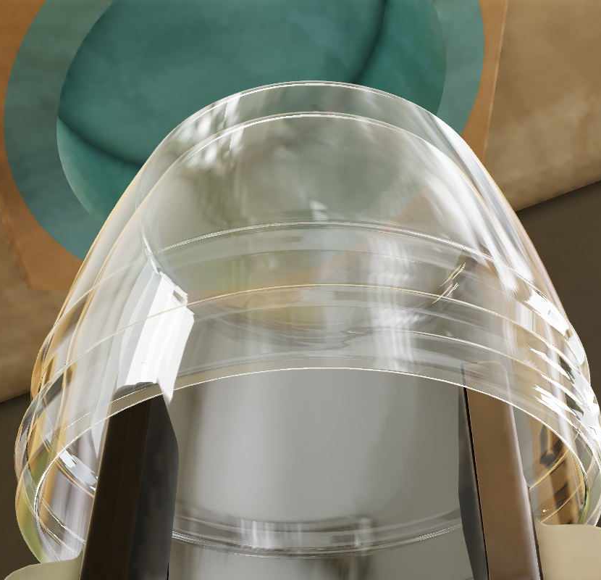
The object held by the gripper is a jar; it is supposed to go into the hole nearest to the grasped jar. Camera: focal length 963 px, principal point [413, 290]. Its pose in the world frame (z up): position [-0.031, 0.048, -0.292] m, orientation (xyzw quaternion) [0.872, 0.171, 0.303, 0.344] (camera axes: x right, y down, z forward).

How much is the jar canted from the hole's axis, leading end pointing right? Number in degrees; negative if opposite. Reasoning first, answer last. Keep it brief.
Leading end at [319, 217]
50 mm back along its center line: [317, 444]
If it were straight, that would be at [431, 426]
The difference has a component of 108.1 px left
At about 6.43 px/mm, that's 108.1 / 6.43 = 16.8 mm
Its back end leans asin(16.8 / 50) = 20° that way, so its leading end points right
So: 20
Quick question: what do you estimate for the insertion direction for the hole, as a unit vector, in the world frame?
[0.00, 0.00, -1.00]
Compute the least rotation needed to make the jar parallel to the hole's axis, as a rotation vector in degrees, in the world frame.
[-10, 18, 0]
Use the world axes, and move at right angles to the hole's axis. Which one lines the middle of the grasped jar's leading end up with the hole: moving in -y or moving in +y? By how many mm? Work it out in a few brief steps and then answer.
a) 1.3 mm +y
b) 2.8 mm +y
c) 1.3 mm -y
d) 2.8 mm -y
Move right ≈ 0.0 mm, along [0.66, 0.75, 0.00]
Move away from the camera ≈ -1.9 mm, along [0.75, -0.66, 0.00]
y: 0.0 × 0.75 + -1.9 × -0.66 = 1.3 mm
So: a
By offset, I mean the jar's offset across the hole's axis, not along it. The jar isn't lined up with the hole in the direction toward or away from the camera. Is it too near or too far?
Too far
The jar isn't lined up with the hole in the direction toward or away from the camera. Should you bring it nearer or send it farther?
Nearer
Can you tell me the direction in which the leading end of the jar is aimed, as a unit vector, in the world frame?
[0.31, 0.17, -0.93]
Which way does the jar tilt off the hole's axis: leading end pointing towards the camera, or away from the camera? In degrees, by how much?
8° away
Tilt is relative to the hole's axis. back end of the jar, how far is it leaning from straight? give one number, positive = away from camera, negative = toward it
-8°
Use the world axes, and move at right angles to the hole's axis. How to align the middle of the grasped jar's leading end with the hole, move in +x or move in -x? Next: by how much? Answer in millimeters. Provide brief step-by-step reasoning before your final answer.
Move right ≈ 0.0 mm, along [0.66, 0.75, 0.00]
Move away from the camera ≈ -1.9 mm, along [0.75, -0.66, 0.00]
x: 0.0 × 0.66 + -1.9 × 0.75 = -1.4 mm
So: 1.4 mm -x
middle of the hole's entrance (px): [265, 116]
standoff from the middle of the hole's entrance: 29.3 mm
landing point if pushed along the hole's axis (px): [269, 123]
